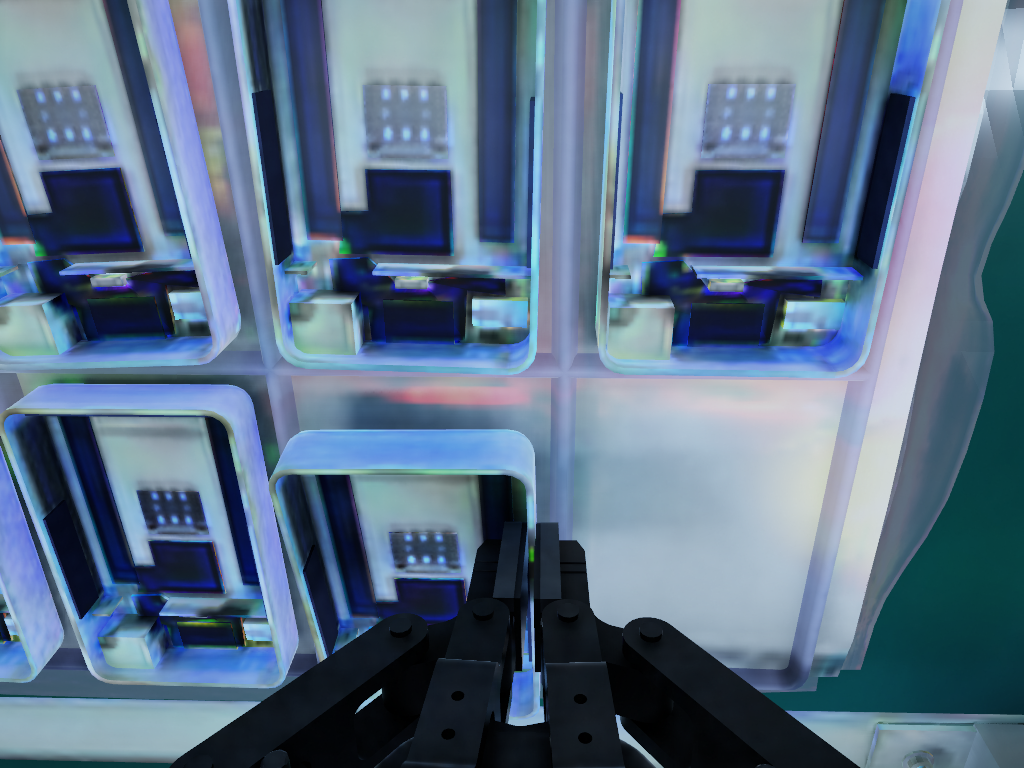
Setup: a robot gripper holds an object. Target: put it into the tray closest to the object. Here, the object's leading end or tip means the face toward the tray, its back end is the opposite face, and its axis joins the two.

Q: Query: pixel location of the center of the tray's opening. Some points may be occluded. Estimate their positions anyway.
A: (429, 543)
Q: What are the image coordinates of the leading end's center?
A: (428, 562)
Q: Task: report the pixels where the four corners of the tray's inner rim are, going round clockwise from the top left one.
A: (275, 374), (560, 377), (554, 680), (326, 673)
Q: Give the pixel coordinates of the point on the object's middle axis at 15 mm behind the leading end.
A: (421, 601)
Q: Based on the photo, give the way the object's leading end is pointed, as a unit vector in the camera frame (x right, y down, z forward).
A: [0.05, -0.56, 0.83]
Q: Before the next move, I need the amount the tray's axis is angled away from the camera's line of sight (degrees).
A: 39°
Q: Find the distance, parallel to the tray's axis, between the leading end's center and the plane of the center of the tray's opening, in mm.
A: 8.6 mm
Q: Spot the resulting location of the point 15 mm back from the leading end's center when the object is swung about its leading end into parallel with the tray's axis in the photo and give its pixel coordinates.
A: (420, 596)
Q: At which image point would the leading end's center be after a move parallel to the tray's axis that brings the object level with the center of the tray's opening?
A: (432, 544)
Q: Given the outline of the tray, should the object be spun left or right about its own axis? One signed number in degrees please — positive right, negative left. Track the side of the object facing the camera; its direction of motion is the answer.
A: 1
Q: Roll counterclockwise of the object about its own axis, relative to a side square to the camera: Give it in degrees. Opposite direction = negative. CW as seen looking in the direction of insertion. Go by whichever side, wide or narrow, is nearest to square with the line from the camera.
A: 13
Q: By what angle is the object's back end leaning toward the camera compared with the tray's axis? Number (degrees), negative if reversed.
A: -7
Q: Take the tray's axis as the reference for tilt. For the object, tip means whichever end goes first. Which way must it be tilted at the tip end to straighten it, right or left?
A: right
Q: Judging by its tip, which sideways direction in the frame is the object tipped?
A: Left
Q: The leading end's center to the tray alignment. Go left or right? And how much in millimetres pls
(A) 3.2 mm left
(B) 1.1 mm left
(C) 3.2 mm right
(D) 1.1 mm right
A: B
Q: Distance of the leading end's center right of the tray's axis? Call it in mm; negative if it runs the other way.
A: 1.1
